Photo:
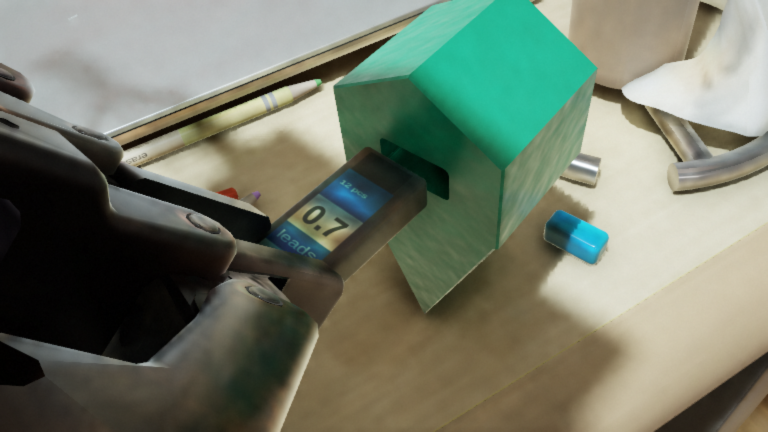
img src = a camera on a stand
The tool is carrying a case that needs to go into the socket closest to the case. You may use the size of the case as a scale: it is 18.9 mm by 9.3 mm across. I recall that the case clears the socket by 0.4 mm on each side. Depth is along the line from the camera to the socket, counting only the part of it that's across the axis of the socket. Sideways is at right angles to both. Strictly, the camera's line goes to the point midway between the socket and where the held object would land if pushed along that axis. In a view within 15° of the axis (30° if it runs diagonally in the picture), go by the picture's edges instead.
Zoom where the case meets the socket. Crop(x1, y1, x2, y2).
crop(280, 60, 520, 300)
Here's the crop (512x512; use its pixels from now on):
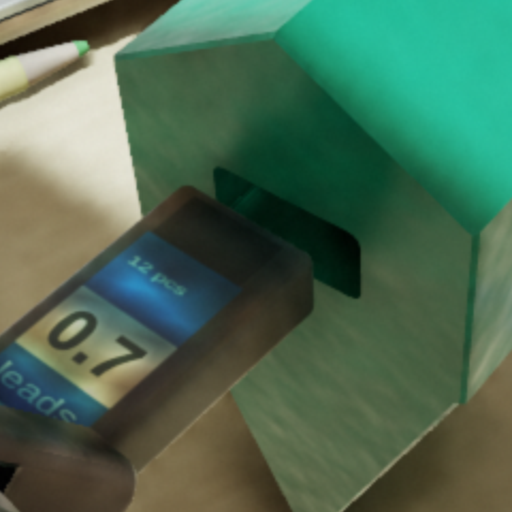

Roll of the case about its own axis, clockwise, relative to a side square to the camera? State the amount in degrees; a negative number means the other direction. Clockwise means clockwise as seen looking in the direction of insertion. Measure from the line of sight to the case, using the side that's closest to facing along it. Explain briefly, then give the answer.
Across its leading end, its midline runs from (189, 205) to (319, 283)
Square to the camera, that would run from (195, 177) to (309, 308)
So it's rolled about 34° anticlockwise
Answer: -34

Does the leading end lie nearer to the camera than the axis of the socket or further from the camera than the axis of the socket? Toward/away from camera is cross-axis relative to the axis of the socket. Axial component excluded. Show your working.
Leading end at (252, 243), socket at (286, 232)
Gap along the axis ≈ 2.5 mm
Pushed straight in, it lands at (266, 229)
Its miss has a component of 11.7 px further from the camera
Scale that way ≈ 4.8 px/mm
Offset = 11.7 / 4.8 = 2.4 mm
Answer: further

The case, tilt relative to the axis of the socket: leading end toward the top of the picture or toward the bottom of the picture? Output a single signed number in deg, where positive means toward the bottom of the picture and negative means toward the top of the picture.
3

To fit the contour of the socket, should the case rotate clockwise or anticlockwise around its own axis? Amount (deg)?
0°

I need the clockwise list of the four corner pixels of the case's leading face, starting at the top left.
(185, 175), (318, 253), (320, 311), (192, 234)

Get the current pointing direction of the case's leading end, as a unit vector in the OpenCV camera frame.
[0.67, -0.60, 0.44]

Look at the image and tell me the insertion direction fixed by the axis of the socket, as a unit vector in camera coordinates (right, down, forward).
[0.63, -0.63, 0.45]

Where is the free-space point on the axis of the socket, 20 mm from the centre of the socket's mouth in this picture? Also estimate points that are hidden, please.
(166, 350)
